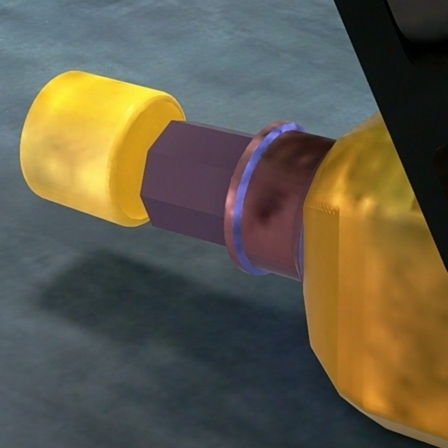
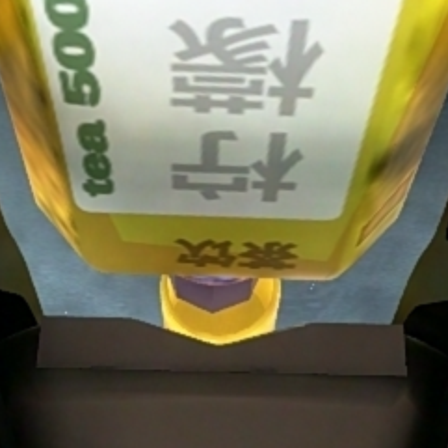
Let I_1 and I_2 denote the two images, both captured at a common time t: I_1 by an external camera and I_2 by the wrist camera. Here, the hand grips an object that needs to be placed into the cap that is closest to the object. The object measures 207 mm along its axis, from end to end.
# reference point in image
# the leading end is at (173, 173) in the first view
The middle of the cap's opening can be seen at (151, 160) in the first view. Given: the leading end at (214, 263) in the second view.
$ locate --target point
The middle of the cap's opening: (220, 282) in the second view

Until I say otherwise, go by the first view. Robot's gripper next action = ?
Shift the object 1.1 mm up in the image and 2.7 mm closer to the camera. Then slide it straight in.
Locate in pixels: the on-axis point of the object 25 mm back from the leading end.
(275, 200)
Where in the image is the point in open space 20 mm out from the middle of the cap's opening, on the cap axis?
(231, 184)
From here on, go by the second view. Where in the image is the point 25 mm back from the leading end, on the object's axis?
(216, 211)
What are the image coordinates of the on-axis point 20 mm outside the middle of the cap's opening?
(221, 239)
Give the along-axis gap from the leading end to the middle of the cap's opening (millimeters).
4.5
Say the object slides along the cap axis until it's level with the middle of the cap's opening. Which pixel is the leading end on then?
(213, 272)
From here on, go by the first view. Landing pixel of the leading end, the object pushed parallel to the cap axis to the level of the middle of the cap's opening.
(156, 168)
